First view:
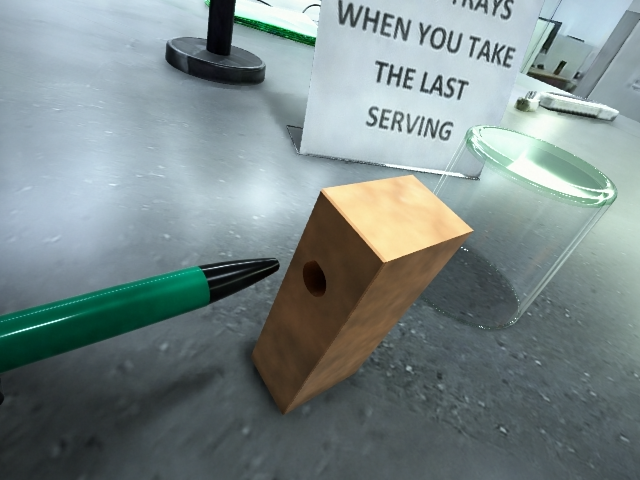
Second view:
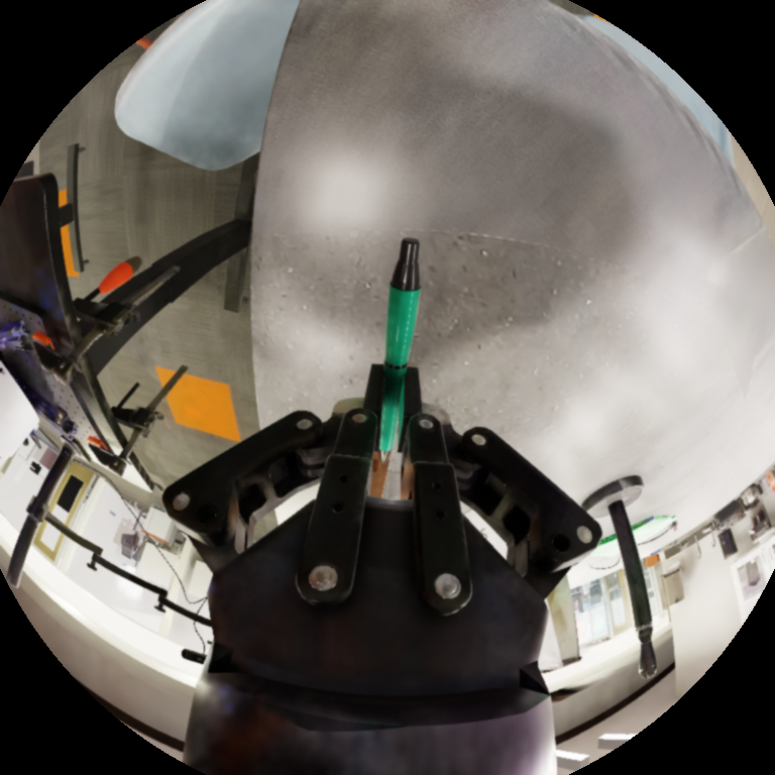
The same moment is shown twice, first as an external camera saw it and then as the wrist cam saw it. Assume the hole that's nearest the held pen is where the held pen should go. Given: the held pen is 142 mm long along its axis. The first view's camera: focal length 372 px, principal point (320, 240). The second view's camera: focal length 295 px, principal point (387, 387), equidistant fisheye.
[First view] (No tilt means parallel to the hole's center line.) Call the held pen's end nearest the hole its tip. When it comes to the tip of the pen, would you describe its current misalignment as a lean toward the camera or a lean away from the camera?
Away
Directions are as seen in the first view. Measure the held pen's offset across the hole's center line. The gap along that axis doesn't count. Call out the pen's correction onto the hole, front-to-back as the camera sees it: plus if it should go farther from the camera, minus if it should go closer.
-1.6 mm
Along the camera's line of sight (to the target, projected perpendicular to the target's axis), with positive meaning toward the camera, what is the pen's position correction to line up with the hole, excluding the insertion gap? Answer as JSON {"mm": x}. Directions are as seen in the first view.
{"mm": 1.6}
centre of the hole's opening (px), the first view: (314, 278)
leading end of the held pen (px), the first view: (276, 263)
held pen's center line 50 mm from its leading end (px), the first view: (61, 326)
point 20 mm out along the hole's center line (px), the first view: (253, 299)
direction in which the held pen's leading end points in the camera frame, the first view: [0.74, -0.20, 0.64]
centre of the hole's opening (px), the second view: (372, 465)
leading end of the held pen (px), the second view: (383, 462)
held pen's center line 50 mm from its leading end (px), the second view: (389, 415)
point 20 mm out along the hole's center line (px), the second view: (374, 449)
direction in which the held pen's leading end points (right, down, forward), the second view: [-0.08, 0.71, 0.70]
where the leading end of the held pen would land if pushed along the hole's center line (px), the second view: (381, 470)
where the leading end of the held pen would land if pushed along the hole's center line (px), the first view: (303, 256)
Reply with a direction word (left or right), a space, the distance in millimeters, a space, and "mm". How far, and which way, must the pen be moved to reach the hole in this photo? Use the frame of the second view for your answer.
left 6.7 mm
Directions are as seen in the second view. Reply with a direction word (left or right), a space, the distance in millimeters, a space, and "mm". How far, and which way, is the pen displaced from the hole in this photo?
right 6.7 mm
